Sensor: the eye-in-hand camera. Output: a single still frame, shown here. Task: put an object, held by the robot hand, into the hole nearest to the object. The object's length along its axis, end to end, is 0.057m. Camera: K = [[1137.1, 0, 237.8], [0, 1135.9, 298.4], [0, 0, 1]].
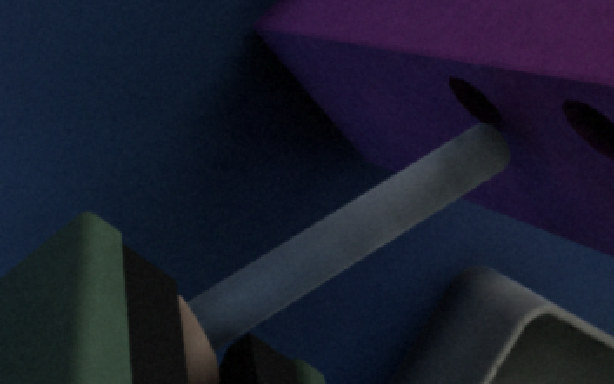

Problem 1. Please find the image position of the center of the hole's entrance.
(476, 104)
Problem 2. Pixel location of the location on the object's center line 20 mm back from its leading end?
(353, 229)
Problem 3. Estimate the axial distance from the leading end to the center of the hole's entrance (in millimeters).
1.8 mm
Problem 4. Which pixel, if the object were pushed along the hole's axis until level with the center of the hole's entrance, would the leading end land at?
(508, 131)
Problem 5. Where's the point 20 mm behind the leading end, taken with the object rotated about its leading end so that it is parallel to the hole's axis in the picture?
(375, 266)
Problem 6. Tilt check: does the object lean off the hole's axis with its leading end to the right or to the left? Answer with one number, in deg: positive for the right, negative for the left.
13.7
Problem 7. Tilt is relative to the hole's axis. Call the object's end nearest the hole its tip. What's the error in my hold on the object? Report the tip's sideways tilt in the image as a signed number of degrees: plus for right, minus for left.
13.7°
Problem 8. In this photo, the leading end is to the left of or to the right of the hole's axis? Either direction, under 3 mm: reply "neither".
Right
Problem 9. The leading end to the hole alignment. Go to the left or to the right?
Left
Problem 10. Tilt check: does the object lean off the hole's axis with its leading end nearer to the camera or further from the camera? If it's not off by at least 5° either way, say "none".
Further
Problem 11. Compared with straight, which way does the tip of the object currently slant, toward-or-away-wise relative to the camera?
Away from the camera
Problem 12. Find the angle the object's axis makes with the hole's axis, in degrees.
16.4°
